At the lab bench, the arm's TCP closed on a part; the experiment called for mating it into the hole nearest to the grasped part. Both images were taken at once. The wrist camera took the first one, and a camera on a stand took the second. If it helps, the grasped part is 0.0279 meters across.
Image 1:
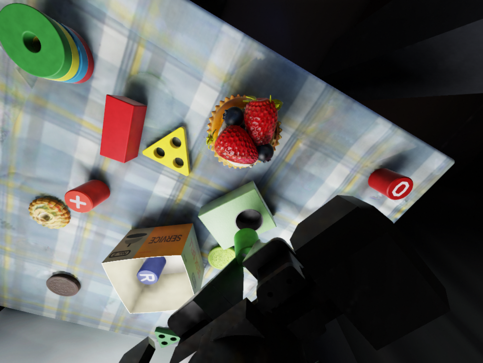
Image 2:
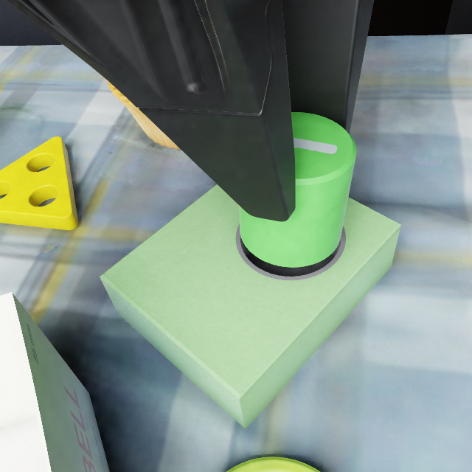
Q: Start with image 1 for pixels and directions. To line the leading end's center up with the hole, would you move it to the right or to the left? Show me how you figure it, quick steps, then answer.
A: Leading end at [245, 237], hole at [249, 221]
Gap along the axis ≈ 16.0 mm
Pushed straight in, it lands at [245, 228]
Its miss has a component of 4.4 px to the left
Scale that way ≈ 0.82 px/mm
Offset = 4.4 / 0.82 = 5.4 mm
So: right
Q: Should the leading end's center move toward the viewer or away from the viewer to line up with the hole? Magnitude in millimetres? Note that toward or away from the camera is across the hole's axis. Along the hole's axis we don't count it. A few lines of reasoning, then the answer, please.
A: Image 1: leading end at [245, 237], hole at [249, 221]
Image 2: leading end at [289, 230], hole at [290, 235]
Let g be the gap along the axis, d the offset away from image 1's camera, and s the offset to the right in image 1
s ≈ -5.4 mm
In image 1 it looks 17.8 mm out along the axis: 0.59 g + 0.81 d + 0.02 s = 17.8
In image 2 it looks 1.3 mm out along the axis: 0.65 g - 0.68 d + 0.35 s = 1.3
Solving: g = 15.9 mm, d = 10.5 mm
So: 10.5 mm toward
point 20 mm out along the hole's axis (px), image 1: [250, 232]
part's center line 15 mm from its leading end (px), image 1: [247, 247]
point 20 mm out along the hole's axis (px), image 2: [289, 190]
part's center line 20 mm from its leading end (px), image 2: [294, 175]
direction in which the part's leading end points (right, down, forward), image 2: [0.03, 0.68, 0.73]
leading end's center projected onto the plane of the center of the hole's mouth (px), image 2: [290, 265]
